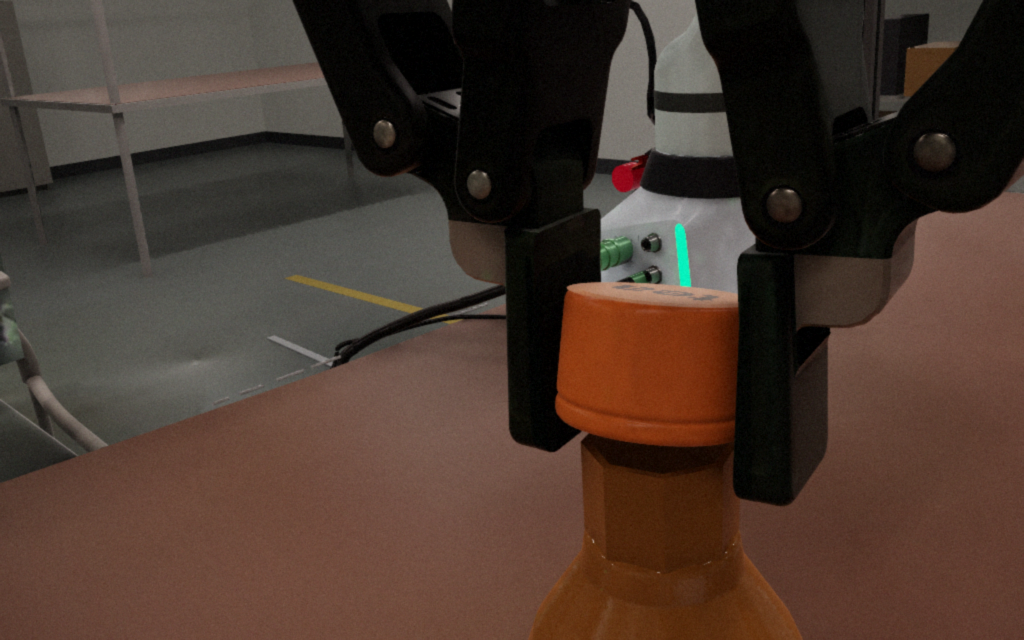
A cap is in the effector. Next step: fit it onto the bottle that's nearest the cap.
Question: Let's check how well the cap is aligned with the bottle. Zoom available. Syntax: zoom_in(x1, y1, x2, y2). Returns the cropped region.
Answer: zoom_in(470, 250, 760, 540)
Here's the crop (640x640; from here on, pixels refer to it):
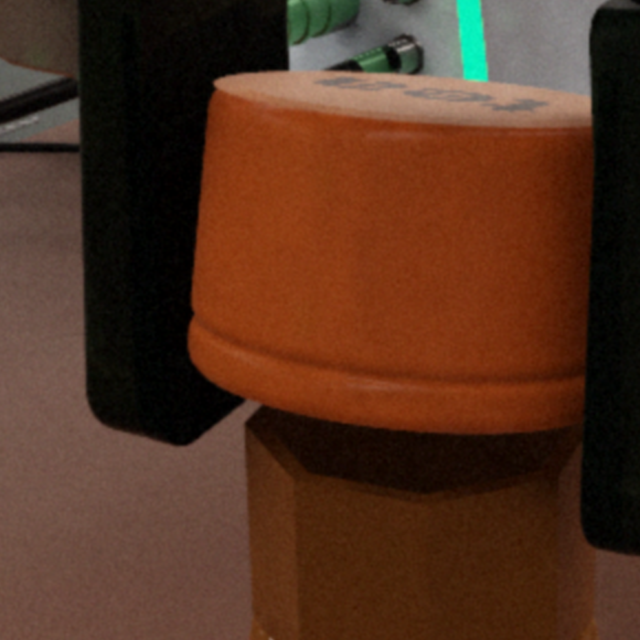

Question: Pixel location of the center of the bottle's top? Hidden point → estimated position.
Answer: [418, 420]

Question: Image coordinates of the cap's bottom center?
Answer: [400, 378]

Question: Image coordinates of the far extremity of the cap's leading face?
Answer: [396, 330]

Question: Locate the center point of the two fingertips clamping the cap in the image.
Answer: [425, 441]

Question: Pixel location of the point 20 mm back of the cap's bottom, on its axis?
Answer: [422, 106]

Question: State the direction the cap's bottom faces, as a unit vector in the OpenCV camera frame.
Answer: [-0.06, 0.99, 0.15]

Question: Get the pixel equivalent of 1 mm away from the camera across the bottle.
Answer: 6.0

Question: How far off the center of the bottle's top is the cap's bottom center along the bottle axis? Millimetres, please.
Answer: 4.5 mm

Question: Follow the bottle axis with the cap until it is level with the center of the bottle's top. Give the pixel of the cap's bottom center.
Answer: [401, 434]

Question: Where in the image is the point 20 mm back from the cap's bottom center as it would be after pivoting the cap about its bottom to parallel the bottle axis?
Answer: [395, 117]

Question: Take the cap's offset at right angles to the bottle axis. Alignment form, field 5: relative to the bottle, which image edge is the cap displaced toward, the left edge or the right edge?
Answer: Left edge

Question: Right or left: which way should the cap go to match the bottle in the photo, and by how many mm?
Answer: Right, 1.2 mm

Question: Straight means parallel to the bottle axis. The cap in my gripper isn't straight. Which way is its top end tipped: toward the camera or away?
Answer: Away from the camera.

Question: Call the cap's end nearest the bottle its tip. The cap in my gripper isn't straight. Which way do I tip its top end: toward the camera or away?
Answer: Toward the camera.

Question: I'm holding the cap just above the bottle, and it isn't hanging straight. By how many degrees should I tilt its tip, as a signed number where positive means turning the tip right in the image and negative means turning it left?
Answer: 5.6°

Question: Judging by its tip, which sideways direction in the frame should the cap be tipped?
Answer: Right

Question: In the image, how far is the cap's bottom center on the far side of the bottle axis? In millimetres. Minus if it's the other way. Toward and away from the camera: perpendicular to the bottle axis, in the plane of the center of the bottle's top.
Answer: -2.3

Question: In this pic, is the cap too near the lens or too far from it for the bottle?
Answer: Too near
